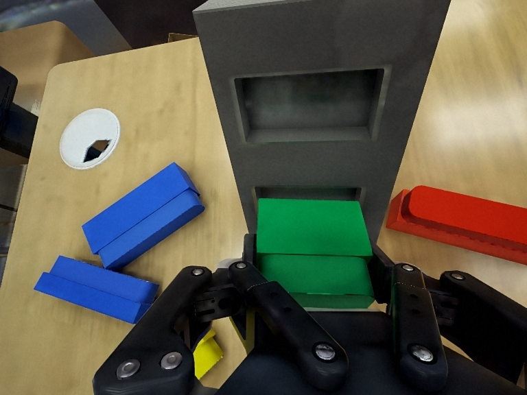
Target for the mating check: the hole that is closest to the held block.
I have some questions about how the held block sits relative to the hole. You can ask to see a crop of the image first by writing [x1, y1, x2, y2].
[160, 100, 390, 330]
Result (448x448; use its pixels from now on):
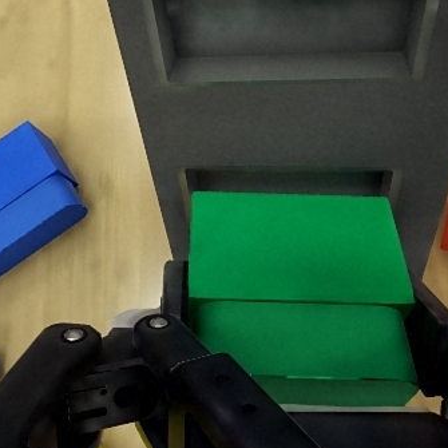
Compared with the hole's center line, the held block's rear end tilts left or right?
Right
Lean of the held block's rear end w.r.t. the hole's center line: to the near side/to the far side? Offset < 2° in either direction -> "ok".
Far side
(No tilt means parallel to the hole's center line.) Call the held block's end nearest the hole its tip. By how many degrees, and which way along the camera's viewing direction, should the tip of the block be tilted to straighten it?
4.8° away from the camera
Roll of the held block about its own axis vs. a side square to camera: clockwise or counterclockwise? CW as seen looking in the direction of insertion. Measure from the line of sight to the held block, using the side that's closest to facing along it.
Clockwise
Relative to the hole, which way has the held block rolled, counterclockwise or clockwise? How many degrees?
Clockwise, 8.4°
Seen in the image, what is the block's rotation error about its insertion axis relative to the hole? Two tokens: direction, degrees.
clockwise 8.4
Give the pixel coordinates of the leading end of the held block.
x=283, y=222
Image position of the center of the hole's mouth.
x=285, y=206
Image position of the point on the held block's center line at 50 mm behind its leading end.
x=297, y=366
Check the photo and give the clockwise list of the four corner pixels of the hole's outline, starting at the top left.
x=184, y=168, x=393, y=170, x=379, y=242, x=197, y=236
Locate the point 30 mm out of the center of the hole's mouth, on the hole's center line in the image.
x=282, y=277
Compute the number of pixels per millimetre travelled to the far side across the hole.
1.9
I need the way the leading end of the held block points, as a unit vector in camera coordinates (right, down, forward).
[0.02, -0.76, 0.64]
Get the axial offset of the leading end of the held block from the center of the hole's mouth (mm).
7.1 mm
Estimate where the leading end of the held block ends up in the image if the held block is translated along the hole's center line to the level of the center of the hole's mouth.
x=284, y=207
